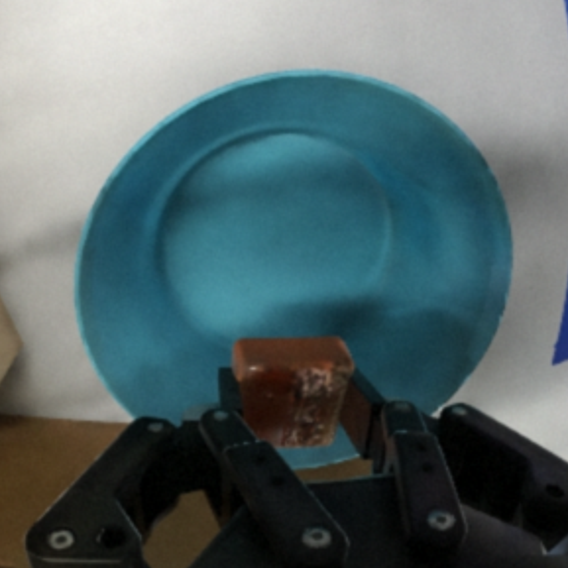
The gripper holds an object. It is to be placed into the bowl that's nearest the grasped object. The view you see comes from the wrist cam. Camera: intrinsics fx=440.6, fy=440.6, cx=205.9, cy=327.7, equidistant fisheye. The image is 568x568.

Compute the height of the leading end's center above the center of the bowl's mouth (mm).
3.1 mm
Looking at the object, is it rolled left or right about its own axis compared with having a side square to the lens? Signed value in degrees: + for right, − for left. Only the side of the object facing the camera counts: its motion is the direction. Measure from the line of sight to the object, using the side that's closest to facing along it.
+16.6
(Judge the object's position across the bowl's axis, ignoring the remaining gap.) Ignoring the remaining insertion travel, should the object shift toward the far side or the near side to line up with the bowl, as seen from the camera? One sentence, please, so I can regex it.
It should shift toward the near side.
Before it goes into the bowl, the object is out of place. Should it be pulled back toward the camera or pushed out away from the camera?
Pulled back
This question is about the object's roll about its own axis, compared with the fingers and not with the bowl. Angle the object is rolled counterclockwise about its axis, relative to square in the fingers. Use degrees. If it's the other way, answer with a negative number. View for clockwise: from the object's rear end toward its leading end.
-0.7
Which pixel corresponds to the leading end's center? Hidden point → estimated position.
[282, 383]
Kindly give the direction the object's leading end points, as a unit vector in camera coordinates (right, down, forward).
[-0.01, -0.51, 0.86]
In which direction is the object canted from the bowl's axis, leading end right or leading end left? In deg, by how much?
left, 1.1 degrees
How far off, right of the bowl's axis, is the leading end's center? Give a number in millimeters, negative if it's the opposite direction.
-17.5
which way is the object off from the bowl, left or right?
left
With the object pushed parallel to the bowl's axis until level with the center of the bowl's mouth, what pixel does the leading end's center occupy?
[281, 378]
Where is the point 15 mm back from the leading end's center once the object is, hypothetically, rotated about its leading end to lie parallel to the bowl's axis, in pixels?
[287, 408]
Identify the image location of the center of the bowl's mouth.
[310, 316]
